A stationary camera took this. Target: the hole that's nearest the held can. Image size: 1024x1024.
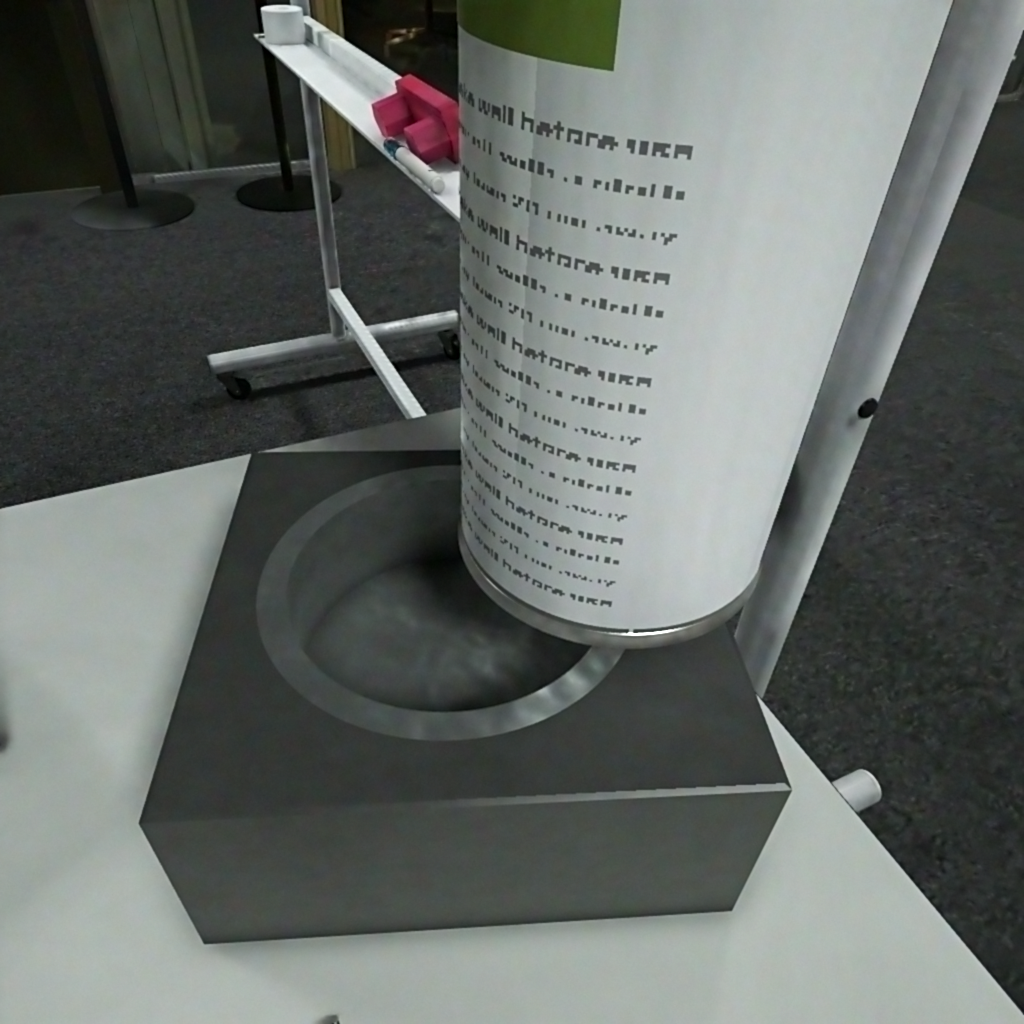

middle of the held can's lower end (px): (608, 530)
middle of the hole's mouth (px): (450, 577)
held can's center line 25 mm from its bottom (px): (623, 437)
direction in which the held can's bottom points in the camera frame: [-0.04, 0.75, 0.66]
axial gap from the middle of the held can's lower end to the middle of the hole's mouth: 9 mm
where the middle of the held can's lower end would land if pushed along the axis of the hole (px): (603, 561)
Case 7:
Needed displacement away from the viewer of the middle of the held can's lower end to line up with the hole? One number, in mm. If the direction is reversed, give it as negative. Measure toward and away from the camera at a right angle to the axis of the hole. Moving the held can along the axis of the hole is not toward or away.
-9
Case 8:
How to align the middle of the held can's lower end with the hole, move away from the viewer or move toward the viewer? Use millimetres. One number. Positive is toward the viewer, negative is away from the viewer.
9
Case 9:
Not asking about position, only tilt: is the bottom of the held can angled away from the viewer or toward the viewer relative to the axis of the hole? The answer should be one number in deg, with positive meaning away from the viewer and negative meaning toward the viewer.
1
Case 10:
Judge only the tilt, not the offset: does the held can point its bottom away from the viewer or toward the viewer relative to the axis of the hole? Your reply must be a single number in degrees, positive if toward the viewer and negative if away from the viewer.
-1
